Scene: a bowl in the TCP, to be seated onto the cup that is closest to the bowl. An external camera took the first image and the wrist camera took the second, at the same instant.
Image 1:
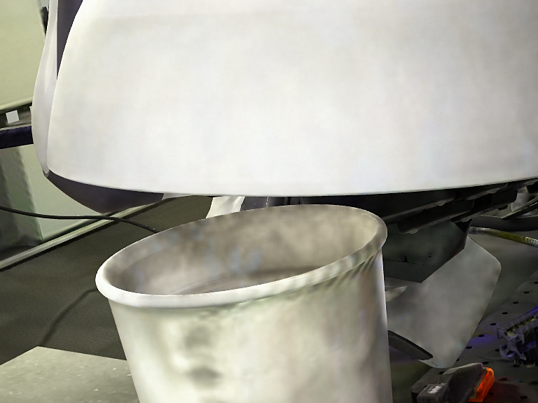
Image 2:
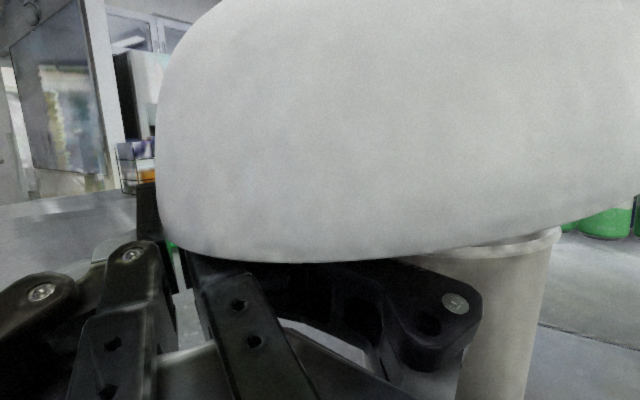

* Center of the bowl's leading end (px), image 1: (325, 148)
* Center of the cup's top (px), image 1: (240, 245)
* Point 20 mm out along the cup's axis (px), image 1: (228, 183)
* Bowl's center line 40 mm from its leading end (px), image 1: (322, 19)
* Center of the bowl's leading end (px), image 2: (377, 170)
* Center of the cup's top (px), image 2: (441, 216)
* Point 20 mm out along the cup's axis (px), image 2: (442, 173)
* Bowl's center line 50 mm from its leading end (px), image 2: (360, 44)
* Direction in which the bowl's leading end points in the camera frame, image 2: [0.18, 0.95, 0.25]
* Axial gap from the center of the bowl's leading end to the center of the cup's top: 0.0237 m
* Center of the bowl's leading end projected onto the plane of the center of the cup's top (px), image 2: (378, 224)
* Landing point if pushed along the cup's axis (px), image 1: (337, 220)
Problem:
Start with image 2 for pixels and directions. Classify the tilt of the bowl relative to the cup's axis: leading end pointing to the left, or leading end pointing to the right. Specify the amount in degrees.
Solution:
Right, 6°
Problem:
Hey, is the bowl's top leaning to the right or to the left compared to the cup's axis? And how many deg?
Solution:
Left, 6°
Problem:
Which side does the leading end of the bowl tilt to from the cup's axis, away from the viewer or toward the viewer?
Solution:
Away
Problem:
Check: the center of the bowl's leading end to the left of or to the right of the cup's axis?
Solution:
Left
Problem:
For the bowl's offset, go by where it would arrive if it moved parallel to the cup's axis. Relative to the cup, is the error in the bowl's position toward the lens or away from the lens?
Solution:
Toward the lens
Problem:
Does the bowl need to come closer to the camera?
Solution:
No.
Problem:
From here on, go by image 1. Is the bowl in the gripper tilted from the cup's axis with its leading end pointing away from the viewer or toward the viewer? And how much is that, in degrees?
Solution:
Toward, 3°
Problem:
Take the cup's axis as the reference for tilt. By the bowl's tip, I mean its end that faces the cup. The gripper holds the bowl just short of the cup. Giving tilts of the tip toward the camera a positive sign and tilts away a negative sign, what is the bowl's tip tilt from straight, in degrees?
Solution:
+3°
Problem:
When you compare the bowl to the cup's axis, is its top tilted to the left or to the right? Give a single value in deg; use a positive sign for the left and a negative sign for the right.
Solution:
-8
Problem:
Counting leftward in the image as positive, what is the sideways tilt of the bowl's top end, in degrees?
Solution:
-8°
